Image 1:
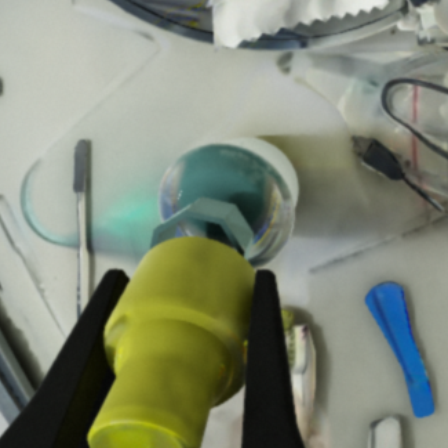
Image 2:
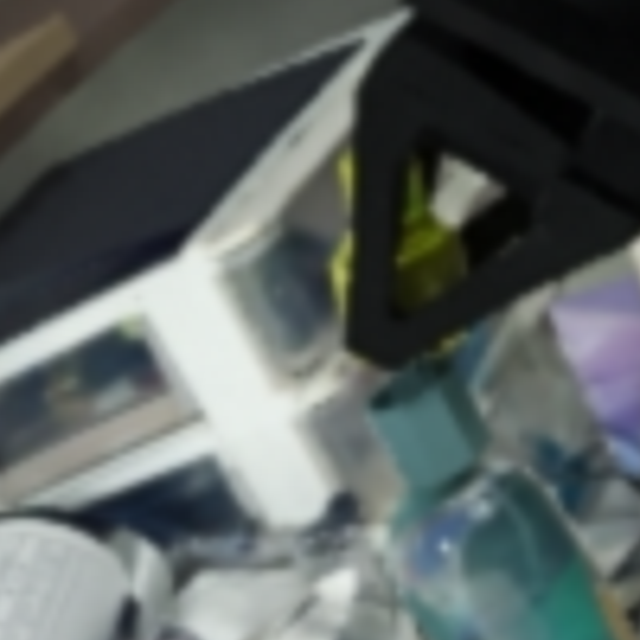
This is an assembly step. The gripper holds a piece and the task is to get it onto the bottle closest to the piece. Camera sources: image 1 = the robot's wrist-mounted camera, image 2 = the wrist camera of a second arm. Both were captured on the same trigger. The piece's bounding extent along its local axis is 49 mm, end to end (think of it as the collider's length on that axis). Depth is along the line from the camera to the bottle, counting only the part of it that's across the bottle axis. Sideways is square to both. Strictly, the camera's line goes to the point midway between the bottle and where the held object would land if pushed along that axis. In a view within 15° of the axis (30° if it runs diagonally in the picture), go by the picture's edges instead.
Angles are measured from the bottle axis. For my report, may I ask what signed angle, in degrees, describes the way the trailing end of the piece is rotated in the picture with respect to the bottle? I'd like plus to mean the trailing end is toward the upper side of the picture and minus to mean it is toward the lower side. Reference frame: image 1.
-15°

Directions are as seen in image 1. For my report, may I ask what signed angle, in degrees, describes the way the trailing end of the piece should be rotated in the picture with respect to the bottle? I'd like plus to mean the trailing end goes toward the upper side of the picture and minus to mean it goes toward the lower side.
+15°

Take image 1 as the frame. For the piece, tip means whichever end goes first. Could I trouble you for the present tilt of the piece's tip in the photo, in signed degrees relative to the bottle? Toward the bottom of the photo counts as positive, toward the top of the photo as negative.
-15°

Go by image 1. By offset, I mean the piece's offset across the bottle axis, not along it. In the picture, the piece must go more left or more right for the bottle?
More left

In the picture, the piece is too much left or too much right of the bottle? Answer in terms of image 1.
Too much right

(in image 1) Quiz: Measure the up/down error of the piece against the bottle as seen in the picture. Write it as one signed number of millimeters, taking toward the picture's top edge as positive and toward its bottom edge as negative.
-4.8 mm
